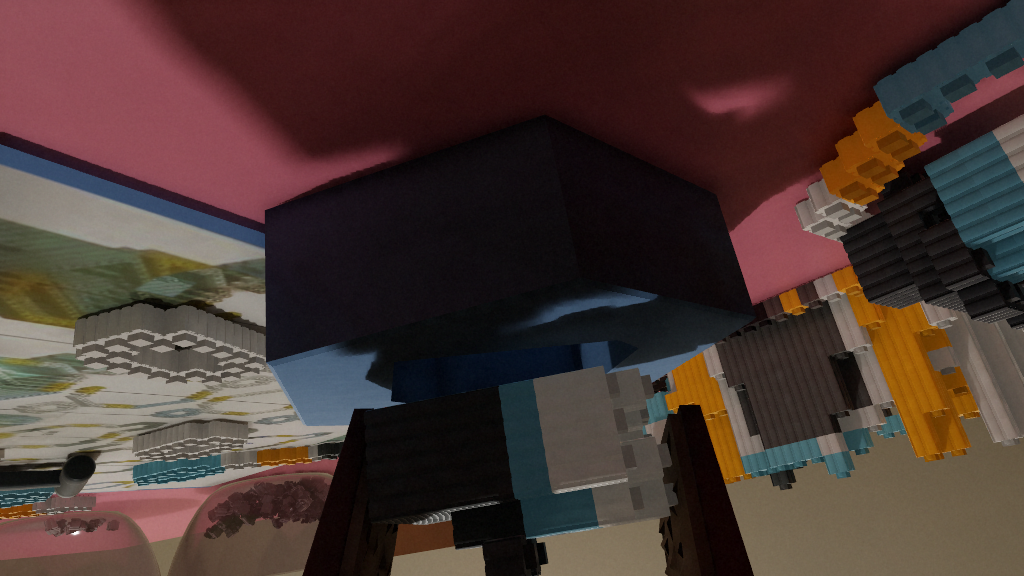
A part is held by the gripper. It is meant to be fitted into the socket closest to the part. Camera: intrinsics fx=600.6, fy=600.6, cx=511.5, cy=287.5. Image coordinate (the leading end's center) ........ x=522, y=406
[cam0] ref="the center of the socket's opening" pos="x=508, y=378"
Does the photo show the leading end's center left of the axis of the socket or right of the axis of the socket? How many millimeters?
1.8 mm right
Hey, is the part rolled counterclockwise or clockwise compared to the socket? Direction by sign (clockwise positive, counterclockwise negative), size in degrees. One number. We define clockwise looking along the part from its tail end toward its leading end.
-21
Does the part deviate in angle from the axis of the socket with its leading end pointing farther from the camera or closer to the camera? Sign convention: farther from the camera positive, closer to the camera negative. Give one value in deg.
2
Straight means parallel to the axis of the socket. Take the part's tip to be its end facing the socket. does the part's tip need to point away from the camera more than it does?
no
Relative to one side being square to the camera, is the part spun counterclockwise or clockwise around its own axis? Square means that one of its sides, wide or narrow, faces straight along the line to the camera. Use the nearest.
Counterclockwise
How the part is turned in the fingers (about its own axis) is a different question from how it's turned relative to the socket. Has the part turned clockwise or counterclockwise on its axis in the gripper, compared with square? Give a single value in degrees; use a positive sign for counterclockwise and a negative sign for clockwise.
7
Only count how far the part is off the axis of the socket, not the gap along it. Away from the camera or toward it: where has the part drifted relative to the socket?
Toward it
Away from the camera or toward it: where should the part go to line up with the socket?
Away from it
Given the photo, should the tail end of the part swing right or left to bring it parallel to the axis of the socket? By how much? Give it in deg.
1° right
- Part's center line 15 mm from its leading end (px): x=535, y=488
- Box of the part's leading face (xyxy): [373, 364, 647, 434]
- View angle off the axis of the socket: 77°
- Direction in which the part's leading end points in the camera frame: [-0.15, -0.91, 0.39]
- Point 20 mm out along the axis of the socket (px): x=524, y=477
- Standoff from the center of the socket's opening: 7.8 mm
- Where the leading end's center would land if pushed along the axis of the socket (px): x=515, y=366
